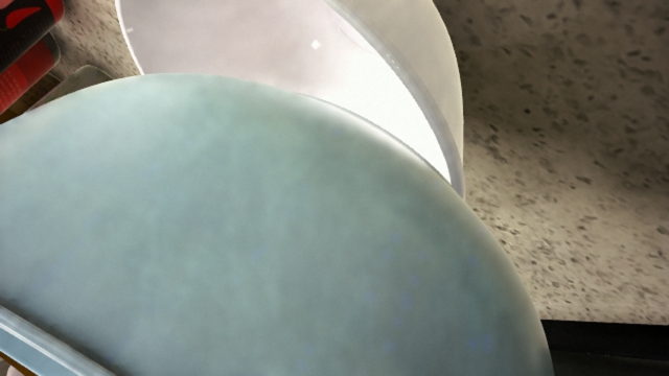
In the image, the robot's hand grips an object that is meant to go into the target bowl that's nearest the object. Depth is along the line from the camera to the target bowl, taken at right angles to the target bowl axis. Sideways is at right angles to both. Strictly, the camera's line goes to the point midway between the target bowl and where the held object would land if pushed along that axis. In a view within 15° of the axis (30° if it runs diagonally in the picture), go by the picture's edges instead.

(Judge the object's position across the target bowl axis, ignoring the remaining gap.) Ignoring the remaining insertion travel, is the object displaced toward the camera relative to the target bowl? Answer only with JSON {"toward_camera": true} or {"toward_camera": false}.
{"toward_camera": true}
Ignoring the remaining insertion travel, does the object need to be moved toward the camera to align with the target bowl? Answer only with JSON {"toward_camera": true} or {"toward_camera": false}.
{"toward_camera": false}
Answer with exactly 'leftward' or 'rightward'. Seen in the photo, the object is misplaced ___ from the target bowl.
rightward
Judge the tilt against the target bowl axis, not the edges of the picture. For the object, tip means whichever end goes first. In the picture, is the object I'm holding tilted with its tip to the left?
Yes
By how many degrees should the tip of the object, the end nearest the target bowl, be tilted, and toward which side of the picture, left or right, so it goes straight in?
5.6° to the right
